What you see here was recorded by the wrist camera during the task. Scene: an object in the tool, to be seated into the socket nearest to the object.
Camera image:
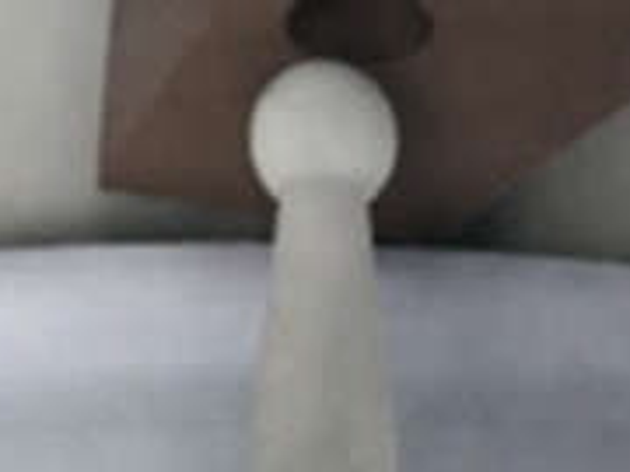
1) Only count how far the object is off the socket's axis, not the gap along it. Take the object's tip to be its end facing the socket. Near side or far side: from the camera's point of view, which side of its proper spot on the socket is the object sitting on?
Far side
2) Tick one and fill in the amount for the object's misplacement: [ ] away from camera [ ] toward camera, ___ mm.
Away from camera, 4.1 mm
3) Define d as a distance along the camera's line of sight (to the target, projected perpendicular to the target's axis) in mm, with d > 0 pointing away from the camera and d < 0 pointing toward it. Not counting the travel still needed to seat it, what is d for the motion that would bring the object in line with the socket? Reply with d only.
-4.1
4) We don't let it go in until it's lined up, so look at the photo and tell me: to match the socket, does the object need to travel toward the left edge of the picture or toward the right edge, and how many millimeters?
Toward the right edge, 3.7 mm
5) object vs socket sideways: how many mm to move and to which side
3.7 mm, right
